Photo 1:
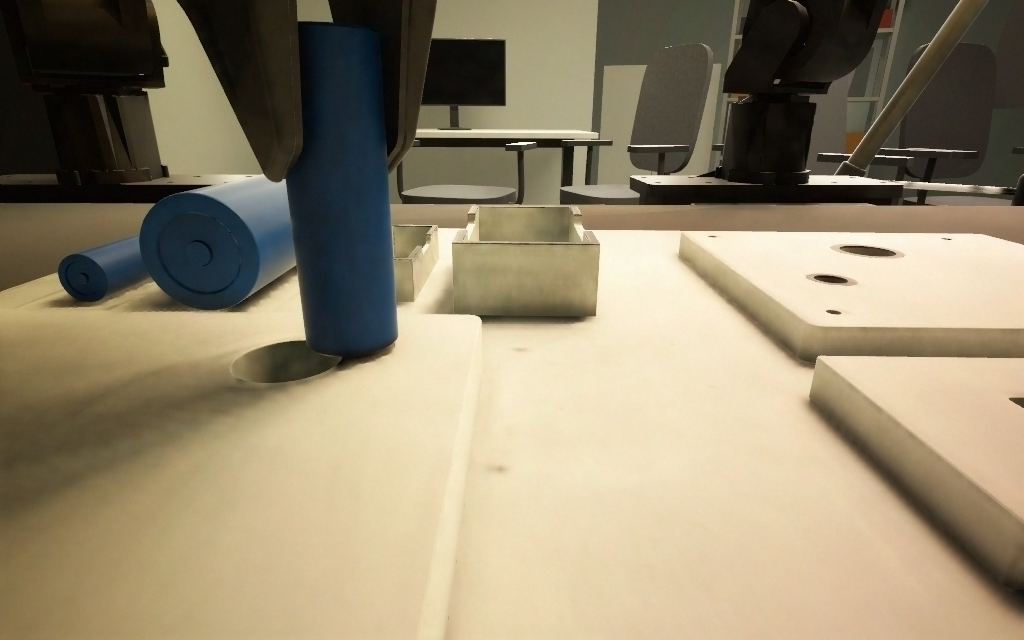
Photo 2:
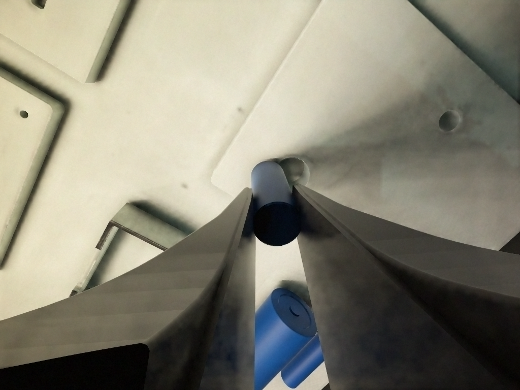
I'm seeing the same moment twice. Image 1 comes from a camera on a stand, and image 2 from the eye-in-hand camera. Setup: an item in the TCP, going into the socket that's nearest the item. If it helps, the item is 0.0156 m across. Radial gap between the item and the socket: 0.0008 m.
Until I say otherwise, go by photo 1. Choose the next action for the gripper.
Move the item 1.08 cm to the left and 0.27 cm toward the viewer. Then guide it straight in.
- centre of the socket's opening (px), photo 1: (288, 359)
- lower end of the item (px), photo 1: (353, 340)
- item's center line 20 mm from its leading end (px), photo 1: (342, 227)
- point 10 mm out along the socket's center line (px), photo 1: (280, 301)
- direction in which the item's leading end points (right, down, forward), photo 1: [-0.01, 0.93, 0.36]
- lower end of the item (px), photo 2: (267, 176)
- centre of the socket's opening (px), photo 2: (291, 175)
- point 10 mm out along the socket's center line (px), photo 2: (294, 182)
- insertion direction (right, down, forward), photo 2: [-0.03, -0.38, 0.92]
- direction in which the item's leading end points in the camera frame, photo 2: [-0.04, -0.36, 0.93]
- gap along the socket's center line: 0.10 cm
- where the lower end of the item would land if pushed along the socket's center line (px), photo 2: (267, 176)
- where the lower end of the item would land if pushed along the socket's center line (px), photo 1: (353, 345)
